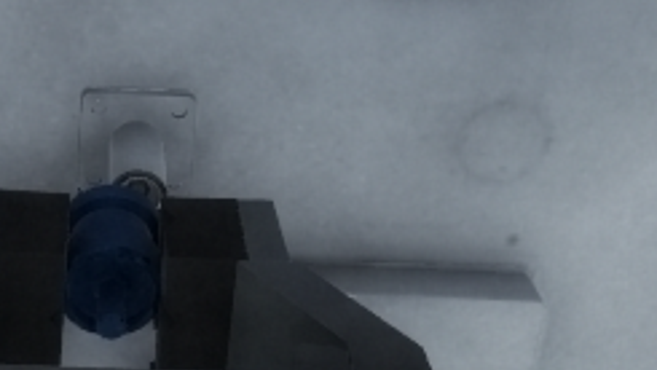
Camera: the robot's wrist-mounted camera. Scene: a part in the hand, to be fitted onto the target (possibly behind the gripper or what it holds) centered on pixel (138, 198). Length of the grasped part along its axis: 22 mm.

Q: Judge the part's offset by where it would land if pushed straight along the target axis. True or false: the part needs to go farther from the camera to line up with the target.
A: False
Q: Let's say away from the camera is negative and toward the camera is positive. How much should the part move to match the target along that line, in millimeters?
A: +1.8 mm
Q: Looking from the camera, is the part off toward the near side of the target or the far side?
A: Far side
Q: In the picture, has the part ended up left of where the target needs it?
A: Yes
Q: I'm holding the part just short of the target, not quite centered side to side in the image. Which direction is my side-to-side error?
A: Leftward.
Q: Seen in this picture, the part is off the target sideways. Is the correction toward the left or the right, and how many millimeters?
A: Toward the right, 3.9 mm
